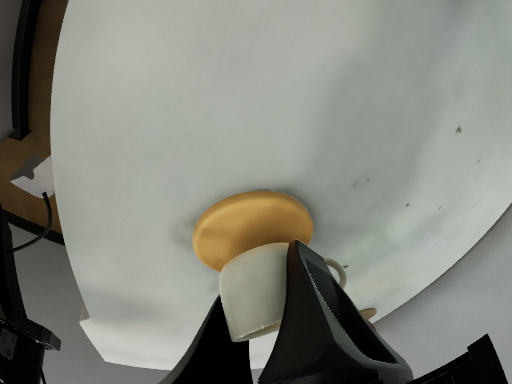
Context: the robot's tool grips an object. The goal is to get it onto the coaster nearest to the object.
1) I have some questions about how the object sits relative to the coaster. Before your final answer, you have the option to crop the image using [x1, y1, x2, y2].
[150, 110, 350, 310]
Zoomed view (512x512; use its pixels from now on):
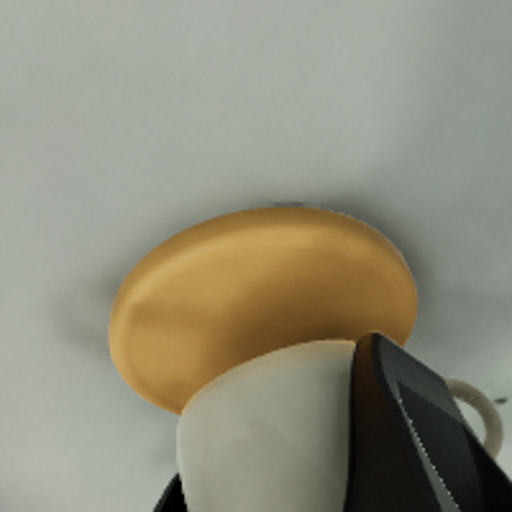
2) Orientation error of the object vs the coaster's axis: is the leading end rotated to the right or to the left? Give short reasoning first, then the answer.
Leading end at [275, 387]
30 mm back along its center line: [322, 509]
If it were straight, that would be at [300, 508]
The difference has a component of 21.5 px to the right
At about 4.91 px/mm, that's 21.5 / 4.91 = 4.4 mm
Its back end leans asin(4.4 / 30) = 8° that way, so its leading end points to the left
Answer: left
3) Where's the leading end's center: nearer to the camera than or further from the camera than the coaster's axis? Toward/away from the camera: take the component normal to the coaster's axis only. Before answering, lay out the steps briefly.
Leading end at [275, 387], coaster at [268, 343]
Gap along the axis ≈ 10.3 mm
Pushed straight on, it lands at [268, 352]
Its miss has a component of 8.2 px further from the camera
Scale that way ≈ 2.46 px/mm
Offset = 8.2 / 2.46 = 3.3 mm
Answer: further
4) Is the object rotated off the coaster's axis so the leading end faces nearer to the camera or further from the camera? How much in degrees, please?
10° nearer
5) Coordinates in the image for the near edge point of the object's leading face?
[270, 345]
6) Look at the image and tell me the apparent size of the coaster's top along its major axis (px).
313
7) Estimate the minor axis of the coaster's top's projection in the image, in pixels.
190
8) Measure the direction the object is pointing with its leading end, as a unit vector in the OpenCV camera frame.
[-0.32, -0.73, 0.61]
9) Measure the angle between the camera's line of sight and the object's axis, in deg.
69
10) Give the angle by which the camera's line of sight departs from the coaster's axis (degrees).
54
